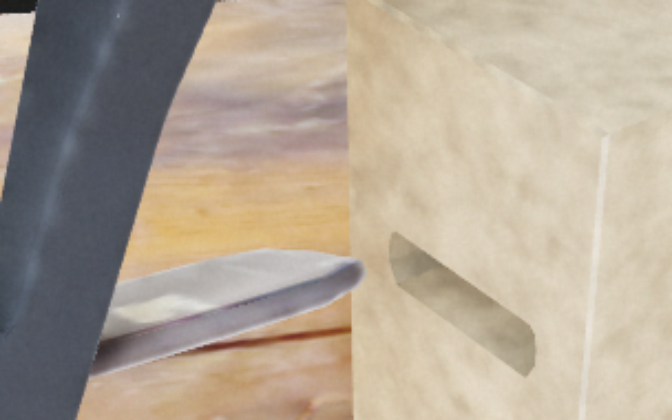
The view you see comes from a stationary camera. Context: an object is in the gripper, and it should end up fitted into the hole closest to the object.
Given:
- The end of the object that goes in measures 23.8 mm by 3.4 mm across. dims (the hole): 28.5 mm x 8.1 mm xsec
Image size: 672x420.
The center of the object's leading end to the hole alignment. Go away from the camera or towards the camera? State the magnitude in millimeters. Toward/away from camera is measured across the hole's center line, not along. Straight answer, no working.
Away, 8.1 mm
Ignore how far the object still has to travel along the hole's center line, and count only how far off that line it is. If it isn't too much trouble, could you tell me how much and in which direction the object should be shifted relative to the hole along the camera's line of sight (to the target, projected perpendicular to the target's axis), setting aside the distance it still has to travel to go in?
8.1 mm away from the camera
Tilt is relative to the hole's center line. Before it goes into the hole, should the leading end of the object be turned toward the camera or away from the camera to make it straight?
toward
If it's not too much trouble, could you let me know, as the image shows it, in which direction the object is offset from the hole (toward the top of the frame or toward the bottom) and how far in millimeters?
Toward the top of the frame, 10.0 mm
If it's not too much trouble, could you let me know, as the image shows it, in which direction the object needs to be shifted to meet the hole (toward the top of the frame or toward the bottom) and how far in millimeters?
Toward the bottom of the frame, 10.0 mm
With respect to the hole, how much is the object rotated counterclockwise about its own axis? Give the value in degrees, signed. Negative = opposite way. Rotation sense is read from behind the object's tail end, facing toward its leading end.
21
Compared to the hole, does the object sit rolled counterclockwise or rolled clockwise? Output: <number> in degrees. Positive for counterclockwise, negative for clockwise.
21
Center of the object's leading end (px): [332, 264]
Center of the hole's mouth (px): [459, 303]
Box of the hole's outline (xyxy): [389, 232, 536, 377]
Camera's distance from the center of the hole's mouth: 21.0 cm
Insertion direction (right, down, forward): [0.71, -0.37, 0.60]
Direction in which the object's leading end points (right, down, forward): [0.70, -0.28, 0.66]
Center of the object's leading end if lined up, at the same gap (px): [336, 358]
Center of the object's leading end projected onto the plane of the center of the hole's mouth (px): [460, 213]
